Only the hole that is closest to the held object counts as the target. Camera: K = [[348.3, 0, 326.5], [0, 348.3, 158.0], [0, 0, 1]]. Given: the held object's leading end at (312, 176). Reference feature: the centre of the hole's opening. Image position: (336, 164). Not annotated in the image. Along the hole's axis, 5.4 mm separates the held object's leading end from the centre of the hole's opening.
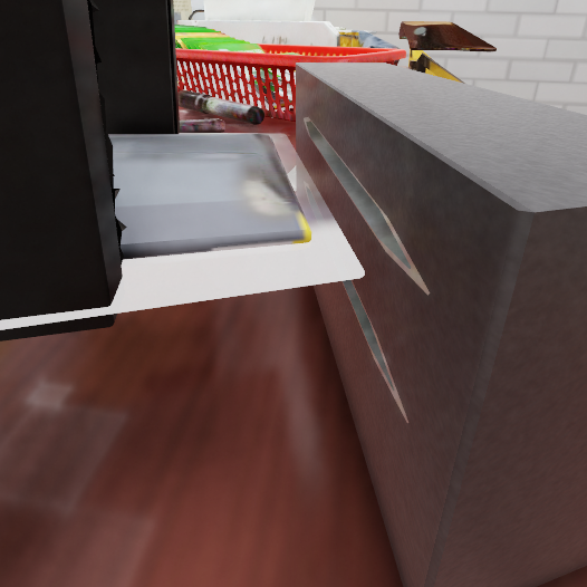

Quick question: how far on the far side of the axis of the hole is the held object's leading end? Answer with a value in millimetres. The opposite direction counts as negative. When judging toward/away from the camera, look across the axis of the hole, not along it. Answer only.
+5
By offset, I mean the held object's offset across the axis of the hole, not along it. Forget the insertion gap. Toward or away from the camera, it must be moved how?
Toward the camera
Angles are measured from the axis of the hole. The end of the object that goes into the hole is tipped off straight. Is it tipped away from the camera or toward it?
away
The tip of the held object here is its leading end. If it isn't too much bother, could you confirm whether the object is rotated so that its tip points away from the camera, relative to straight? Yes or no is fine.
Yes
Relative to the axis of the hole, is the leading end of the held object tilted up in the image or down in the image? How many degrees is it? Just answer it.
1° down
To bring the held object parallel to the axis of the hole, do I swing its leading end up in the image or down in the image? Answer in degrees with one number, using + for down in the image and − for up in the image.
-1
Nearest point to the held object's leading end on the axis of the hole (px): (315, 165)
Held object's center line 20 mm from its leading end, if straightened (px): (235, 181)
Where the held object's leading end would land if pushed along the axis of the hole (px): (331, 174)
